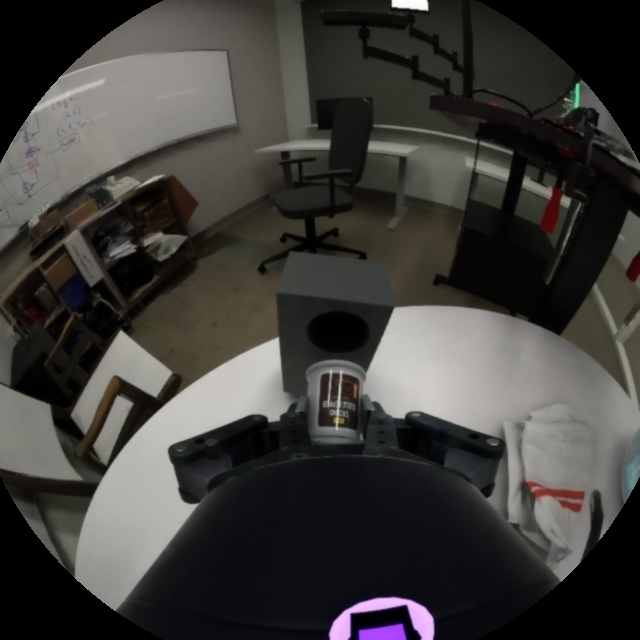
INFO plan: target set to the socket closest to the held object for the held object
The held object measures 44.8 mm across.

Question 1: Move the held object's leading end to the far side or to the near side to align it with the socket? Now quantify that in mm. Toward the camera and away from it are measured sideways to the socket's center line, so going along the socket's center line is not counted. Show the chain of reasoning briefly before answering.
Leading end at (336, 374), socket at (338, 334)
Gap along the axis ≈ 18.8 mm
Pushed straight in, it lands at (337, 354)
Its miss has a component of 20.1 px to the far side
Scale that way ≈ 0.82 px/mm
Offset = 20.1 / 0.82 = 24.5 mm
Answer: 24.5 mm to the near side
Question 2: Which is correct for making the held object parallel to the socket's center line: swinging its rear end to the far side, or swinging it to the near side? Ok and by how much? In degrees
3° to the near side
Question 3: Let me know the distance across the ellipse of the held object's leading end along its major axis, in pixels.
60
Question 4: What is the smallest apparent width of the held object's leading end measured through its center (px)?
28
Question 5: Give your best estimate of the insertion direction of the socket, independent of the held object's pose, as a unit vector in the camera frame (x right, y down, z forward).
[0.08, -0.72, 0.68]
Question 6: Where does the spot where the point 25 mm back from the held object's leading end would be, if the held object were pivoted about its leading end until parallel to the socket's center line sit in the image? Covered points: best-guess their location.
(334, 405)
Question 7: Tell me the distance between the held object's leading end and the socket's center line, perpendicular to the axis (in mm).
24.6
